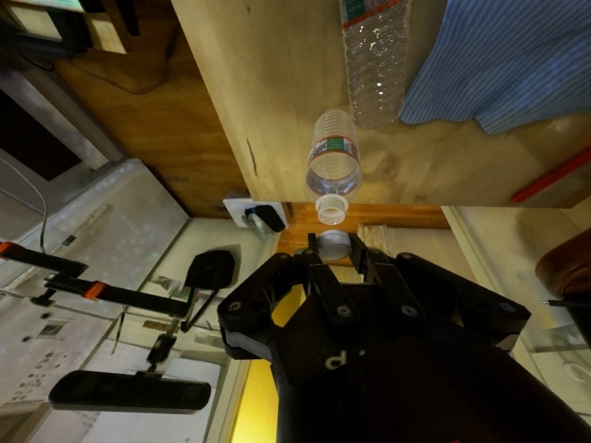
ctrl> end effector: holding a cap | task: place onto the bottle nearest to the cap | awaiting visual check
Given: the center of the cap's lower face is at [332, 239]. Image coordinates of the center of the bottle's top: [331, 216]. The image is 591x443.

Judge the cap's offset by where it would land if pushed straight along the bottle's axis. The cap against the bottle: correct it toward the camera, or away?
toward the camera
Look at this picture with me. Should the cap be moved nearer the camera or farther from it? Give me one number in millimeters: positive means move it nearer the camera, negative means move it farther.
+11.2 mm
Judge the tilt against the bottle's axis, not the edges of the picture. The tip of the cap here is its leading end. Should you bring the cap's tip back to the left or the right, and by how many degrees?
The right, 9°
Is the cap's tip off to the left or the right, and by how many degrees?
The left, 9°
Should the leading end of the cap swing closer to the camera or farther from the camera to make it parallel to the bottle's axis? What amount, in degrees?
Closer, 1 degree
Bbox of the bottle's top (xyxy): [317, 207, 345, 225]
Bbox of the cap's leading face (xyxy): [315, 229, 349, 248]
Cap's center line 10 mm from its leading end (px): [333, 248]
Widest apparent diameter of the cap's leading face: 33 px
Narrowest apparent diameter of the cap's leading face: 19 px
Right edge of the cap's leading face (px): [349, 238]
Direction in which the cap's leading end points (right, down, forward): [0.00, -0.75, 0.66]
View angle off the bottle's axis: 48 degrees
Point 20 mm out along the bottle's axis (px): [330, 233]
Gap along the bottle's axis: 1.81 cm
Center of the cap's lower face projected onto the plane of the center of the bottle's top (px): [332, 224]
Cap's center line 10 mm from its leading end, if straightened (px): [331, 248]
